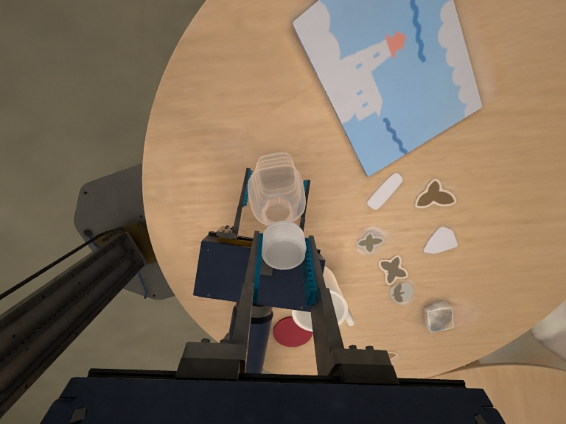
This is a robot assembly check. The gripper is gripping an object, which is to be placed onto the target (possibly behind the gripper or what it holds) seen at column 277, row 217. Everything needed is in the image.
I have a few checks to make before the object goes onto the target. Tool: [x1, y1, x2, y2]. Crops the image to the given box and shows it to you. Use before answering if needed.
[220, 180, 320, 280]
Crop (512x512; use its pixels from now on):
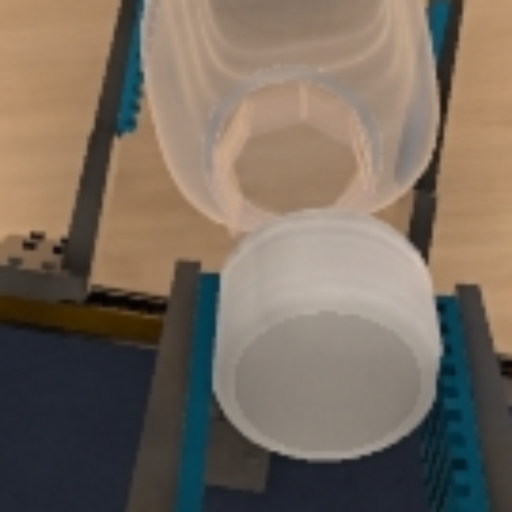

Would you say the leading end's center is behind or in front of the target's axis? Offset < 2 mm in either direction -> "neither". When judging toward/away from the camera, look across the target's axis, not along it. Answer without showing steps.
Behind

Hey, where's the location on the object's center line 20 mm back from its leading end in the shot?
(326, 376)

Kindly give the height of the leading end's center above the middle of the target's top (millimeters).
19.8 mm

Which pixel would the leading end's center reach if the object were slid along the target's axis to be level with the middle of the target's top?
(320, 234)

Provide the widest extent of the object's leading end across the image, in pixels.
205 px

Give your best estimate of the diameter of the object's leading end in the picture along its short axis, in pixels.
161 px

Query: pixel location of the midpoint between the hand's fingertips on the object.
(322, 317)

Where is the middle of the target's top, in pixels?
(294, 192)

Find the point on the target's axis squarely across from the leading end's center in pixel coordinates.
(295, 241)

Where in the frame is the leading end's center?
(323, 287)

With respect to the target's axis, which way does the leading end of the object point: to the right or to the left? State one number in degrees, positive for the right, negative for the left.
1

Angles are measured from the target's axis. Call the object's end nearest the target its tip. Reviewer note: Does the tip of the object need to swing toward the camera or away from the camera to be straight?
The tip needs to swing 11° away from the camera.

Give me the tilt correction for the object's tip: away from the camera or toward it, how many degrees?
Away from the camera, 11°

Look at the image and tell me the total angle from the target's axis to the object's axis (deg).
11°
